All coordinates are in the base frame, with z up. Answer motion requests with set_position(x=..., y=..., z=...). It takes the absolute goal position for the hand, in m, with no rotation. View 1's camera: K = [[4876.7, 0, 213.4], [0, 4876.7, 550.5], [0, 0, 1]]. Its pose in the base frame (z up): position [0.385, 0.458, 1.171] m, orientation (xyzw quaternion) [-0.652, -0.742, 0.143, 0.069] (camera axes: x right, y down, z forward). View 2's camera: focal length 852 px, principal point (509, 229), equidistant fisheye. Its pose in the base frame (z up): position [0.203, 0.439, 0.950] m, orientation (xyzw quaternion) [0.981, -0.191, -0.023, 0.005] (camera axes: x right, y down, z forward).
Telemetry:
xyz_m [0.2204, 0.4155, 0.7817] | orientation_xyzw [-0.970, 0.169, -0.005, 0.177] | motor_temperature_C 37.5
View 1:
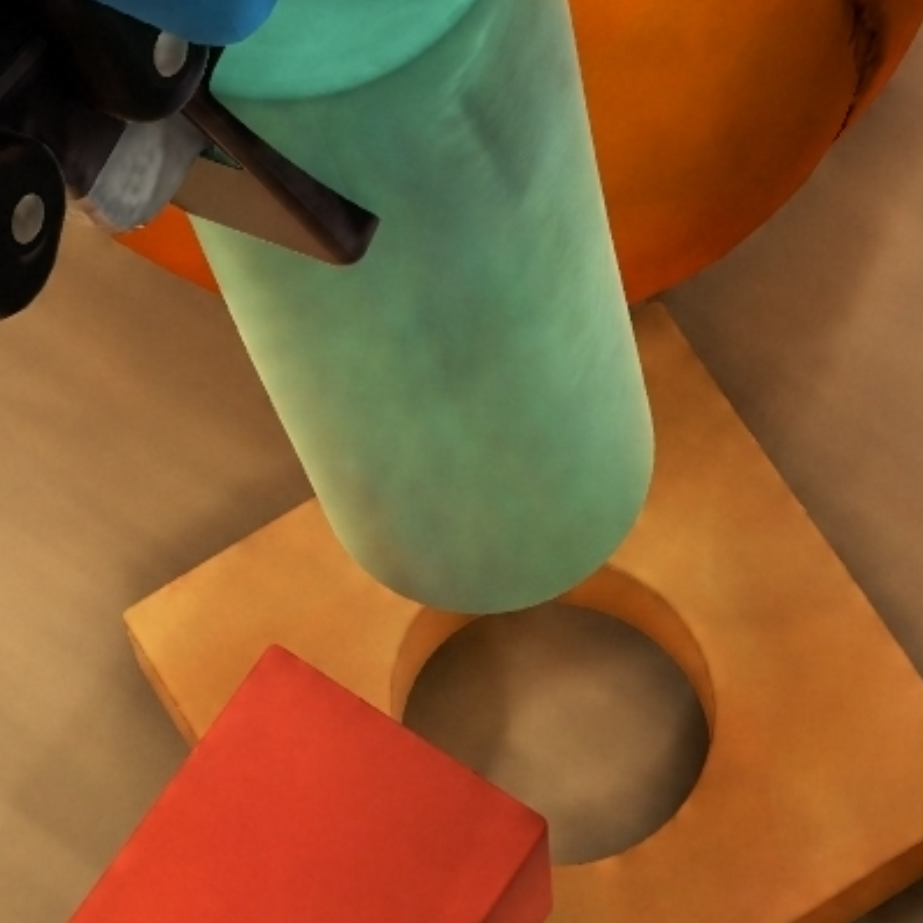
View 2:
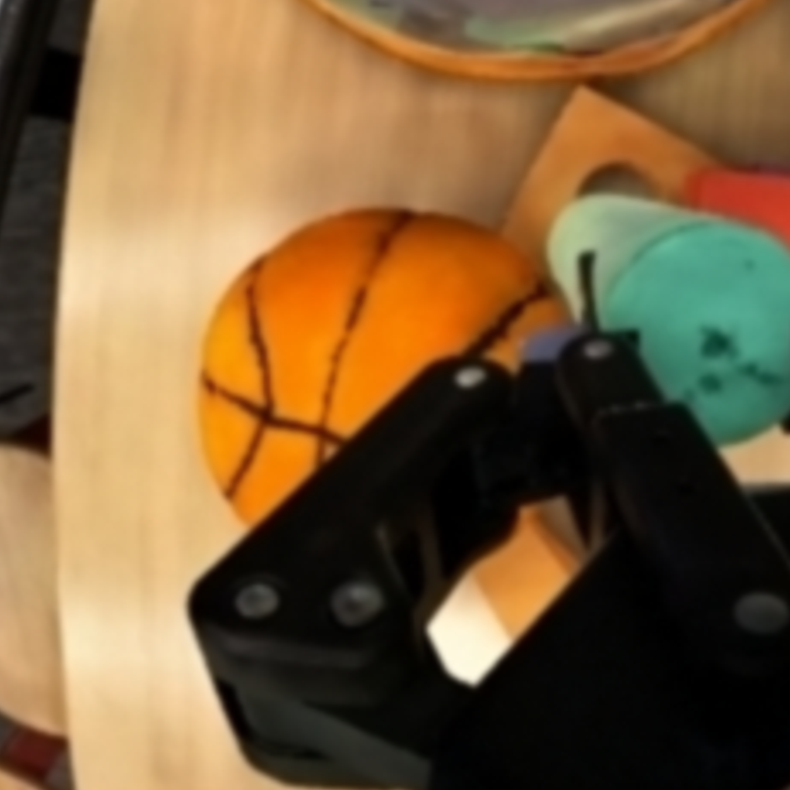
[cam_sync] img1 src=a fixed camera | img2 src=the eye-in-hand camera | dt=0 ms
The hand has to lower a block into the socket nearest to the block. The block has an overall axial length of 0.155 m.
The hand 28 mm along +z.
set_position(x=0.2204, y=0.4155, z=0.8097)
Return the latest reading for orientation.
[-0.970, 0.169, -0.005, 0.177]
